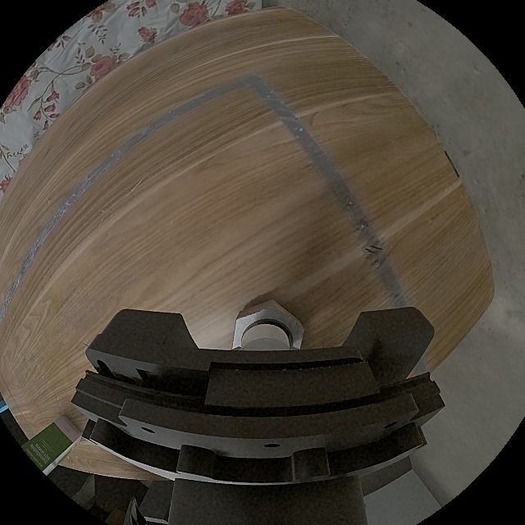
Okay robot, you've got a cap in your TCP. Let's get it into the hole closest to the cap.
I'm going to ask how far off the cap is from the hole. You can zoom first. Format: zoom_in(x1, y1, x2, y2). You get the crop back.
zoom_in(200, 290, 310, 400)
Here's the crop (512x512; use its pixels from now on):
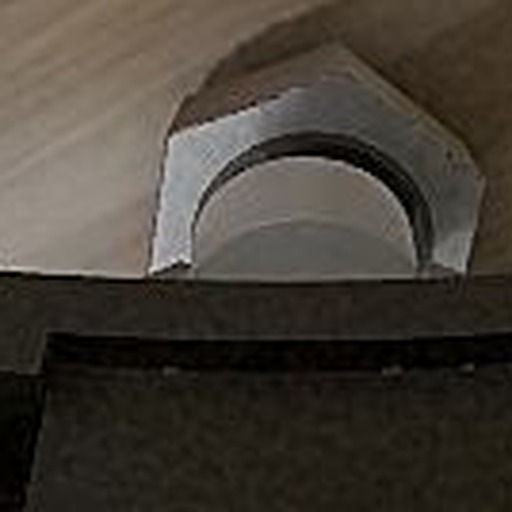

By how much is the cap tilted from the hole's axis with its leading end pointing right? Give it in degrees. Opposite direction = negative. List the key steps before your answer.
Leading end at (302, 249)
10 mm back along its center line: (303, 284)
If it were straight, that would be at (303, 272)
The difference has a component of 0.1 px right
At about 6.25 px/mm, that's 0.1 / 6.25 = 0.0 mm
Its back end leans asin(0.0 / 10) = 0° that way
Final answer: 0

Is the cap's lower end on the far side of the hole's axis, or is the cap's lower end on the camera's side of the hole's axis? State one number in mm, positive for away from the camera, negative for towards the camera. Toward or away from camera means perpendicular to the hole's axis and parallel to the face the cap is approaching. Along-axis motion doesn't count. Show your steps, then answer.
Leading end at (302, 249), hole at (312, 247)
Gap along the axis ≈ 15.7 mm
Pushed straight in, it lands at (301, 218)
Its miss has a component of 28.7 px towards the camera
Scale that way ≈ 4.92 px/mm
Offset = 28.7 / 4.92 = 5.8 mm
Final answer: -5.8

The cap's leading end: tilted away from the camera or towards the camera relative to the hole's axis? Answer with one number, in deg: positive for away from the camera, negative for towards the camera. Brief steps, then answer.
If it were straight, the cap would be seen about 22° from end-on
It's seen about 35° from end-on
Its back end leans 35 - 22 = 13° away from the camera, so its leading end points towards the camera
Final answer: -13

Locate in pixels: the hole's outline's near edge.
(308, 141)

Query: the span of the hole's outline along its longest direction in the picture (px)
223

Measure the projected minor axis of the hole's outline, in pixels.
201

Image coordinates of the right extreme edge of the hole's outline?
(423, 240)

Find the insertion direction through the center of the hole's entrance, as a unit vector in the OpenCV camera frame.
[0.00, 0.01, 1.00]

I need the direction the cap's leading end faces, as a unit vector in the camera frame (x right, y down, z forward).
[-0.01, -0.22, 0.98]

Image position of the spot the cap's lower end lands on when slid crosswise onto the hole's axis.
(314, 280)
